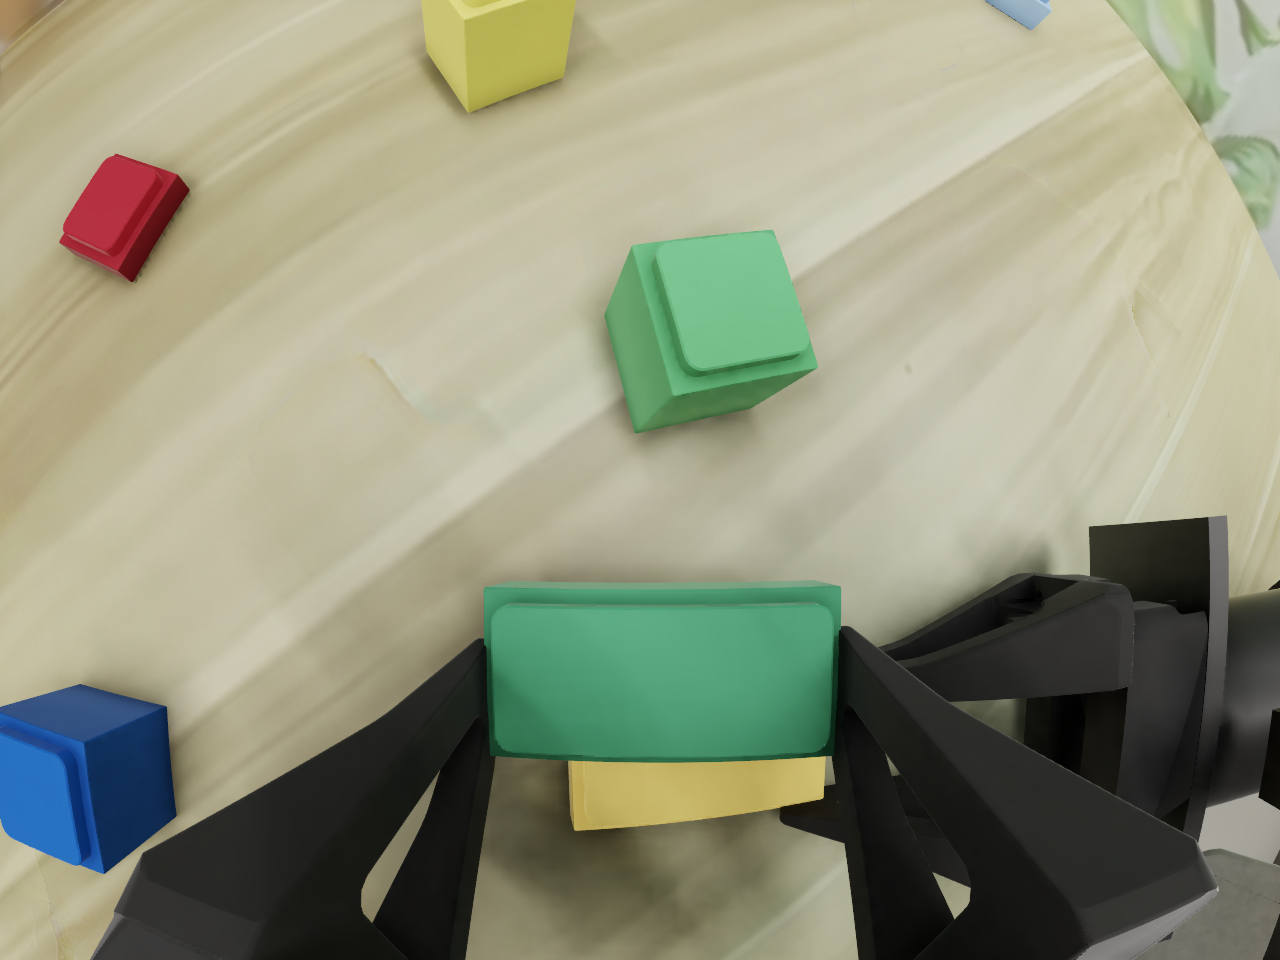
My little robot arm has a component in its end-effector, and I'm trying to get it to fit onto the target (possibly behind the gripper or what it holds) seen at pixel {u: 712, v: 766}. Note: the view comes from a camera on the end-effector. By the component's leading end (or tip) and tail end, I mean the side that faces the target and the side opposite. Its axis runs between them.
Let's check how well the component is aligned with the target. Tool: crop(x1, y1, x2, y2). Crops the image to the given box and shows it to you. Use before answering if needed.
crop(370, 280, 1050, 960)
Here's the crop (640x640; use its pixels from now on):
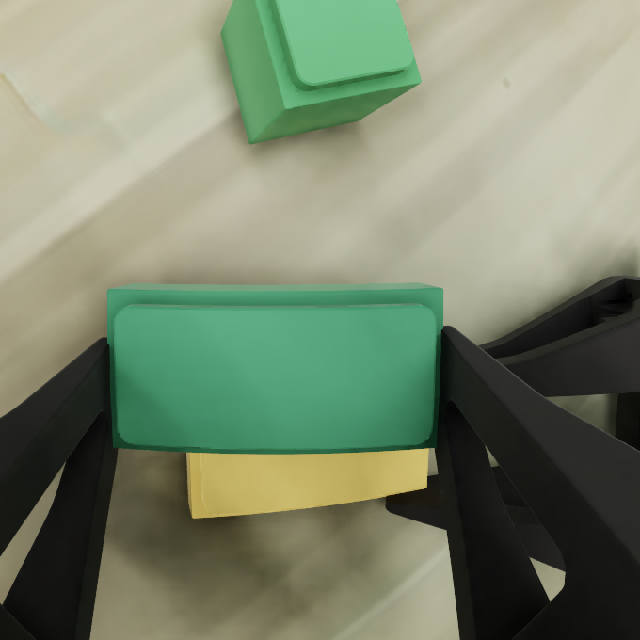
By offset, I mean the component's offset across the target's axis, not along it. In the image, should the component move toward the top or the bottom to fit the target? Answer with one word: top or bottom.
bottom
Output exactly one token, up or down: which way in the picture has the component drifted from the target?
up
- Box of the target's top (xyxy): [200, 393, 431, 517]
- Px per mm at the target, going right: 3.9
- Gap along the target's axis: 8 mm
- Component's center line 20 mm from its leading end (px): (275, 376)
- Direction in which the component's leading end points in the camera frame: [0.04, 0.10, 0.99]
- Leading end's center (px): (275, 356)
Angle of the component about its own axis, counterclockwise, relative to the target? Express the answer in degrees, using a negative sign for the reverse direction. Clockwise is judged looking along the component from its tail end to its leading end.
-1
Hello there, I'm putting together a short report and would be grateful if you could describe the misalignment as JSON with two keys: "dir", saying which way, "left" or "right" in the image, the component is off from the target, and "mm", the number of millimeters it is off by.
{"dir": "left", "mm": 14}
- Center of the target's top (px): (322, 457)
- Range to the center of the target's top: 14.8 cm
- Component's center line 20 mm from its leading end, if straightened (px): (300, 374)
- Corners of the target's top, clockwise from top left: (200, 414), (431, 393), (427, 488), (203, 517)
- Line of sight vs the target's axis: 27 deg
